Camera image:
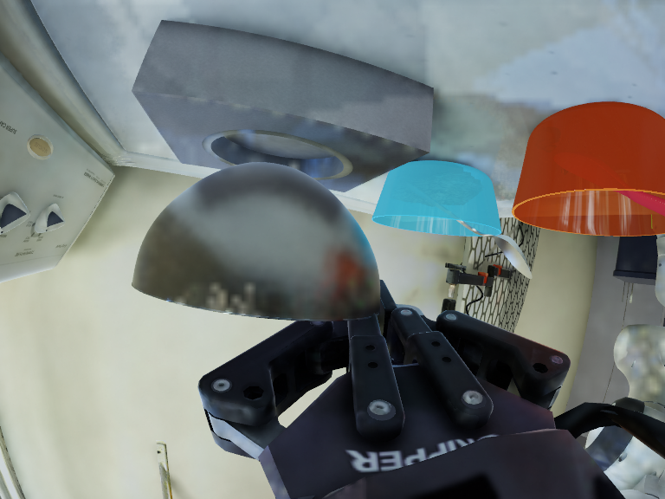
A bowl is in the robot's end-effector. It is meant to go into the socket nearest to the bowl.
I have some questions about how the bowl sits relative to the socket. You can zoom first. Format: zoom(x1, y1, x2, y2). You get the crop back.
zoom(120, 0, 460, 340)
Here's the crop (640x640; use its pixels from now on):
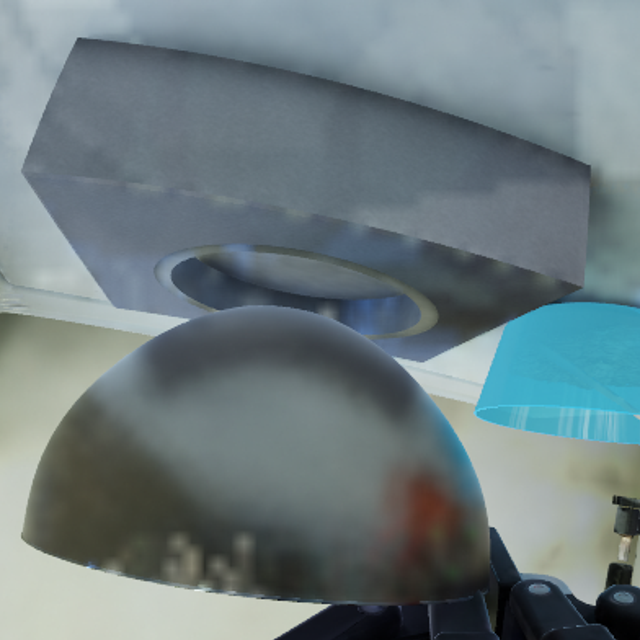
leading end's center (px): (288, 326)
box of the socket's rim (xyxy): [170, 251, 420, 335]
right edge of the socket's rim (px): (417, 323)
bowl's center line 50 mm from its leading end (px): (260, 510)
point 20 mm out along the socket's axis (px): (283, 361)
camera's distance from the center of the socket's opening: 19.2 cm
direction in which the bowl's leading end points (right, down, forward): [0.13, -0.99, 0.07]
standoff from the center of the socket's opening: 14.6 mm
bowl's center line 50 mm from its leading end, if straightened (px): (258, 509)
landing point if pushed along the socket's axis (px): (298, 276)

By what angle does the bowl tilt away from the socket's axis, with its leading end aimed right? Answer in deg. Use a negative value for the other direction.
-1

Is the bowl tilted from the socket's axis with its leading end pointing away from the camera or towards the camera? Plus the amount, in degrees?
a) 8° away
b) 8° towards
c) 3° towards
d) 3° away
d

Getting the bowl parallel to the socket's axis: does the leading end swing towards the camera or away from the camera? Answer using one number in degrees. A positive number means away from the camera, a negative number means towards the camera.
-3

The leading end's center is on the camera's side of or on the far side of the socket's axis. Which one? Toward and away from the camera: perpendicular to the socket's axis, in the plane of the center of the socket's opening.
camera's side

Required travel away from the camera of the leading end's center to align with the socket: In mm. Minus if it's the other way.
24.3
